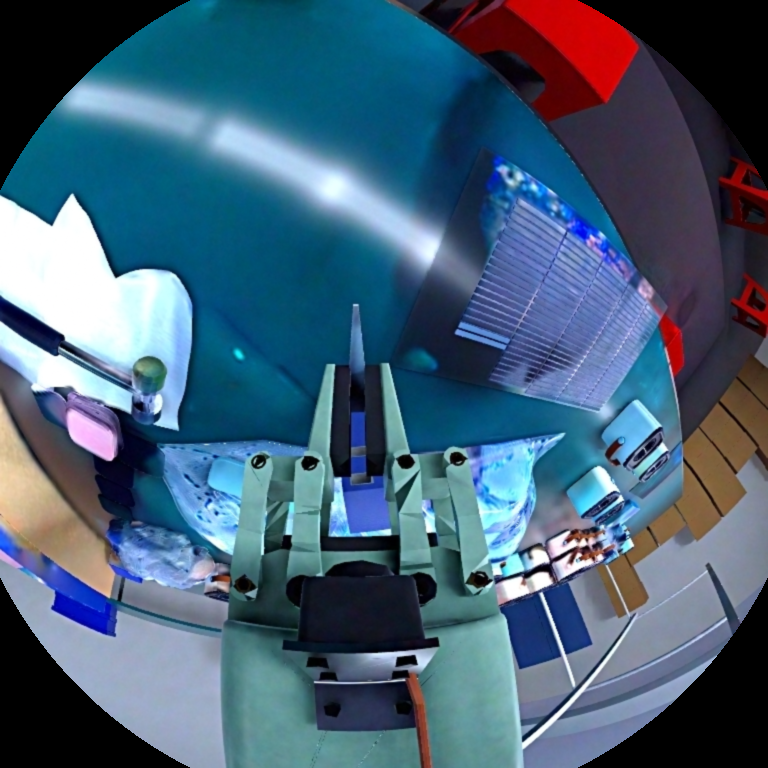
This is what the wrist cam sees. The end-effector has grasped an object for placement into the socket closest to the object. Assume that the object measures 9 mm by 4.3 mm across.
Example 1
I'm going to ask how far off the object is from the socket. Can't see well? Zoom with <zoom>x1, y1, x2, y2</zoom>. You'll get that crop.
<zoom>300, 350, 440, 490</zoom>
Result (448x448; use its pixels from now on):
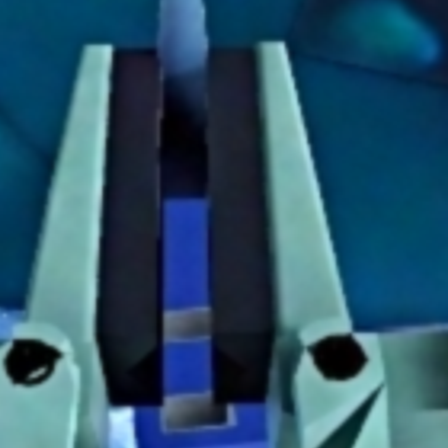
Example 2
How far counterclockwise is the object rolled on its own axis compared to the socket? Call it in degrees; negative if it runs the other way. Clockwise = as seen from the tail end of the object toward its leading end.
-5
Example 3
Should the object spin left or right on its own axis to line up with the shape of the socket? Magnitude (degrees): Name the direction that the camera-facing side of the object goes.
right, 5°
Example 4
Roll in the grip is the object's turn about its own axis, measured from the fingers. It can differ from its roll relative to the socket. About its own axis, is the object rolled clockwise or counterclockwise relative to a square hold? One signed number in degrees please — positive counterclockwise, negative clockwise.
1
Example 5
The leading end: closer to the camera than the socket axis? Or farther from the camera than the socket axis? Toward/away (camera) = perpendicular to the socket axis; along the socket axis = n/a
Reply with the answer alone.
closer
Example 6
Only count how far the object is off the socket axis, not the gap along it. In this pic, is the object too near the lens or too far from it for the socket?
Too near
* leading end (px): [186, 192]
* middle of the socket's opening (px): [185, 325]
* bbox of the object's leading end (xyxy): [163, 184, 210, 200]
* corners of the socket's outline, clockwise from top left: [153, 314], [212, 308], [216, 336], [156, 342]
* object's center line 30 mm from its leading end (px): [182, 47]
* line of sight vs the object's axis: 47°
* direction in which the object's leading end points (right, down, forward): [-0.03, 0.79, 0.61]
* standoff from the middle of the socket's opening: 38.2 mm
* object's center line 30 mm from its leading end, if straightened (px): [180, 47]
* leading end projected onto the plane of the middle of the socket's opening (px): [194, 331]
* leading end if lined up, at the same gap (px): [176, 185]
